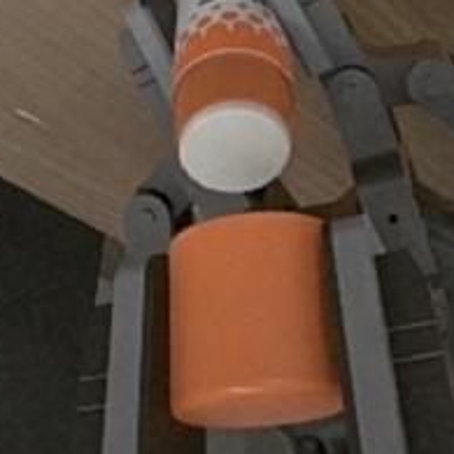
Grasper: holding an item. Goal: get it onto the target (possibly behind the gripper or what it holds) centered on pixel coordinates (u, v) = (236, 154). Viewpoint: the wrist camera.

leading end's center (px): [253, 243]
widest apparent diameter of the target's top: 112 px
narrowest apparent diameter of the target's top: 85 px
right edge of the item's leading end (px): [337, 237]
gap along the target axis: 30.8 mm
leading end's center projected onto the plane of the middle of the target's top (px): [245, 123]

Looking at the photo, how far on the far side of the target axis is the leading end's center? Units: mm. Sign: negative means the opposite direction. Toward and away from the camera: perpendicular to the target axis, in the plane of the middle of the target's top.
-7.8

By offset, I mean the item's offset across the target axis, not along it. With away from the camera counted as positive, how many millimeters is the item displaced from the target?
-7.8 mm

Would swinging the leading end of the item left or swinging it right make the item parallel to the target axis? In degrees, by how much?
0 degrees

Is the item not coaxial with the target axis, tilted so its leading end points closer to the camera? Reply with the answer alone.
yes

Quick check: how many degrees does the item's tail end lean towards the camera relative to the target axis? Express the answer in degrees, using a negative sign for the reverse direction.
-23

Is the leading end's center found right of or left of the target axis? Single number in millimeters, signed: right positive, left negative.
2.2

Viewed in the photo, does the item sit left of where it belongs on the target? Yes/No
No
